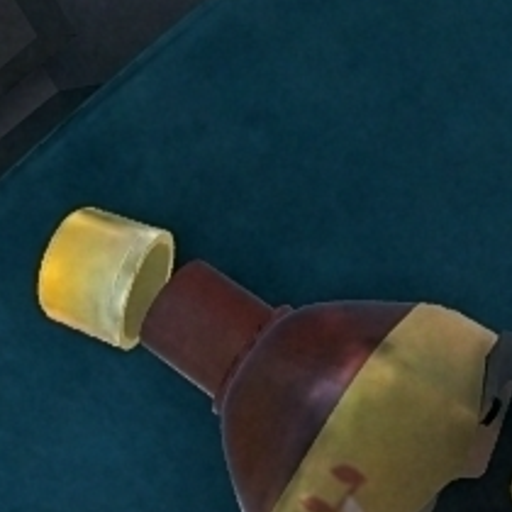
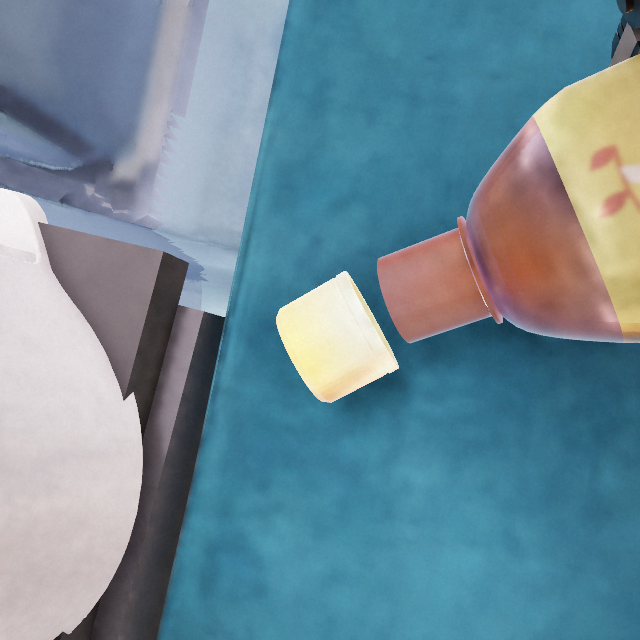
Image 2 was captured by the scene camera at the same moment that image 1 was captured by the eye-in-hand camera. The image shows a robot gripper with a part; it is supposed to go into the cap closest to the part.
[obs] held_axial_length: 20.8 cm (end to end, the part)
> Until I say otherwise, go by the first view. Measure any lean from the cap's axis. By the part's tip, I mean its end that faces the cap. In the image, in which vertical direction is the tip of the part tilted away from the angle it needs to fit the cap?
Up
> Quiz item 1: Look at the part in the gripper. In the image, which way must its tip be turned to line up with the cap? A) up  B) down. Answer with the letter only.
B
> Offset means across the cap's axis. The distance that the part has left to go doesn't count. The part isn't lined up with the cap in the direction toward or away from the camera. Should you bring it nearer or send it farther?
Farther
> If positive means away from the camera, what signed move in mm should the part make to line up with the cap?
+3.5 mm
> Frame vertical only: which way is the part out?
Toward the bottom
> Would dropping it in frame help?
No
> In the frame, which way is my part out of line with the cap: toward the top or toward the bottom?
bottom
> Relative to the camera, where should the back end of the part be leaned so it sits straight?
Away from the camera
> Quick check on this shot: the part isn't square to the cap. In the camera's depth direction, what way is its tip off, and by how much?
Away from the camera, 6°
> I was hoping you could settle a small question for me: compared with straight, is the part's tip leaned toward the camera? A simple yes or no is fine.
No
